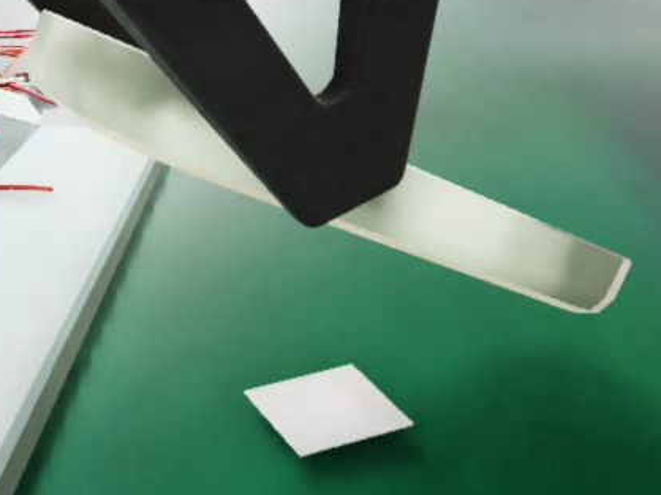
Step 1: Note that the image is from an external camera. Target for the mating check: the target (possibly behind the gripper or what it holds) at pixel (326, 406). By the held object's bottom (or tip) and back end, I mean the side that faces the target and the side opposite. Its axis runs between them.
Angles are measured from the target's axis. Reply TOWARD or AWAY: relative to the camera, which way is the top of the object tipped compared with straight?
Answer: AWAY

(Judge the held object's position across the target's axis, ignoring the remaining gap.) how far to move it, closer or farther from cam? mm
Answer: farther, 1.4 mm

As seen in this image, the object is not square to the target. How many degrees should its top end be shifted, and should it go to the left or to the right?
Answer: 23 degrees, to the left
